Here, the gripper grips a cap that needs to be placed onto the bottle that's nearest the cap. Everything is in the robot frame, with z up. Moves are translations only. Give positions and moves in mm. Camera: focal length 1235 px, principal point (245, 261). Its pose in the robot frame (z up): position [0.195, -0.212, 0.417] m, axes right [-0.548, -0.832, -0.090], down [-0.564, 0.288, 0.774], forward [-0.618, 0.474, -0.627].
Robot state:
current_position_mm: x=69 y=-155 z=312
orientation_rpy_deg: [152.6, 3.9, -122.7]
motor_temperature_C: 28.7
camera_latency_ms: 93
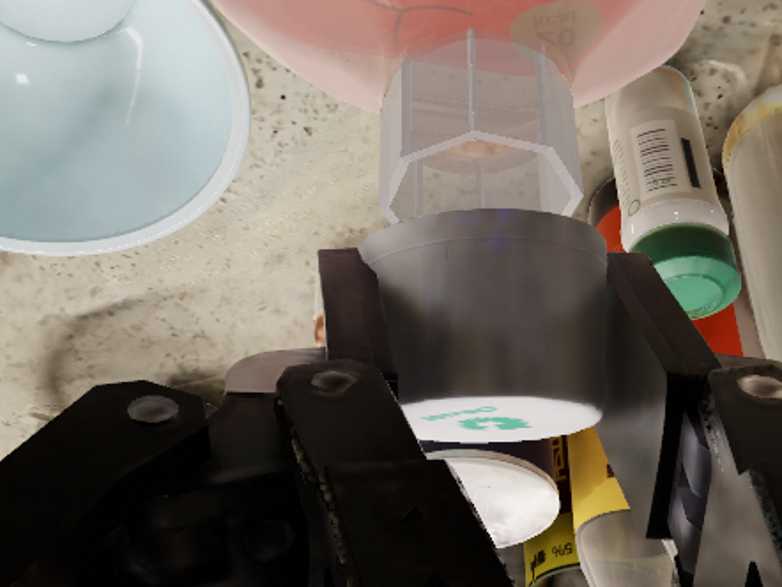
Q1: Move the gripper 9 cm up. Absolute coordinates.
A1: x=69 y=-155 z=402
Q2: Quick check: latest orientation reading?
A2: [152.6, 3.9, -122.7]
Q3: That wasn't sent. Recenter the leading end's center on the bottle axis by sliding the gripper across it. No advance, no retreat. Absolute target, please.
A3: x=71 y=-156 z=312
